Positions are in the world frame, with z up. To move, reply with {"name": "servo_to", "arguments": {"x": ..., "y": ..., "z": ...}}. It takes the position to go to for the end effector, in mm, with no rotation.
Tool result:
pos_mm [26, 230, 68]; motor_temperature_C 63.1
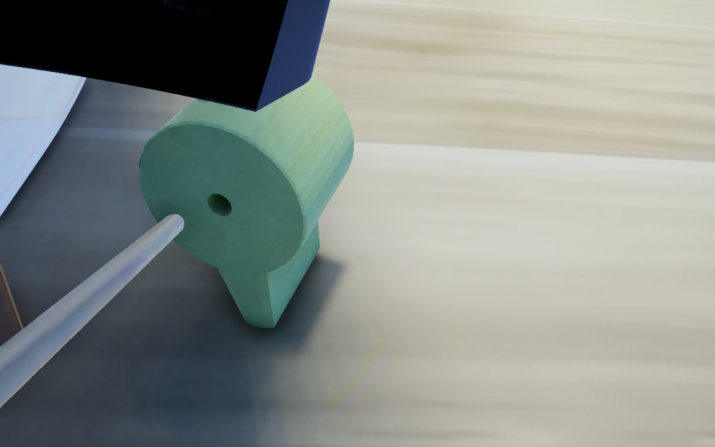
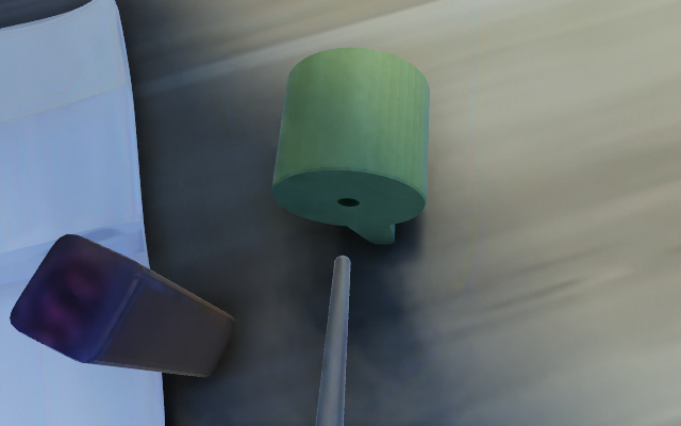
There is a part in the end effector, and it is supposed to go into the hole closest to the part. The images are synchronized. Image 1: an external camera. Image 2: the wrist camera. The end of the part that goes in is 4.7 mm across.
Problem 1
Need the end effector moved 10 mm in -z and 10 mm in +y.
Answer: {"name": "servo_to", "arguments": {"x": 26, "y": 240, "z": 58}}

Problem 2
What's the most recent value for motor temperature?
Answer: 63.1 C
